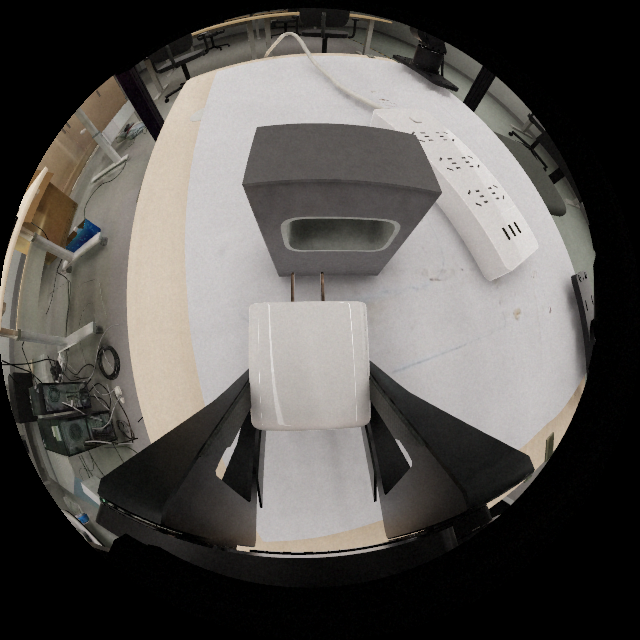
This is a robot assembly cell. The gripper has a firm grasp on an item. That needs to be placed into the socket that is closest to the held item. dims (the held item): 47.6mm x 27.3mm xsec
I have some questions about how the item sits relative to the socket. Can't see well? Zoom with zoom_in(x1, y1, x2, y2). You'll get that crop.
zoom_in(150, 160, 470, 480)
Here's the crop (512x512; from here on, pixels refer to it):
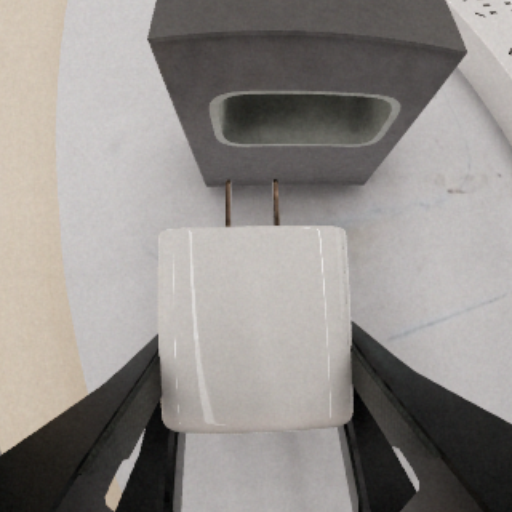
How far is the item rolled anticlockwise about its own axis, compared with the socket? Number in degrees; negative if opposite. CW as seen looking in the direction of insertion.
-2
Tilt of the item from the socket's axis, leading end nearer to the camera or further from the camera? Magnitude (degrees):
1° further
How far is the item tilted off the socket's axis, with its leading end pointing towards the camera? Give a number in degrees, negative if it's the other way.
-1
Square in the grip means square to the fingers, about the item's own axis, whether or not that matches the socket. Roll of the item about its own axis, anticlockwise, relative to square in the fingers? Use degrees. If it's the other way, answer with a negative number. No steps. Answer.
-1
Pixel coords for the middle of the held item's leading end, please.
(251, 180)
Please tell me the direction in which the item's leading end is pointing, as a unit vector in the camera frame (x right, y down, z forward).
[-0.03, -0.98, 0.18]
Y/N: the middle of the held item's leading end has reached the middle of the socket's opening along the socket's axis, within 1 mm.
No
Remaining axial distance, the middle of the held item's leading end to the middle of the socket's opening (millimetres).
18 mm
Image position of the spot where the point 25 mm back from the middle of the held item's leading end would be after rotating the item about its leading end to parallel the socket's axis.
(253, 268)
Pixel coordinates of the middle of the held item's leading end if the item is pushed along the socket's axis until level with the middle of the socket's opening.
(250, 125)
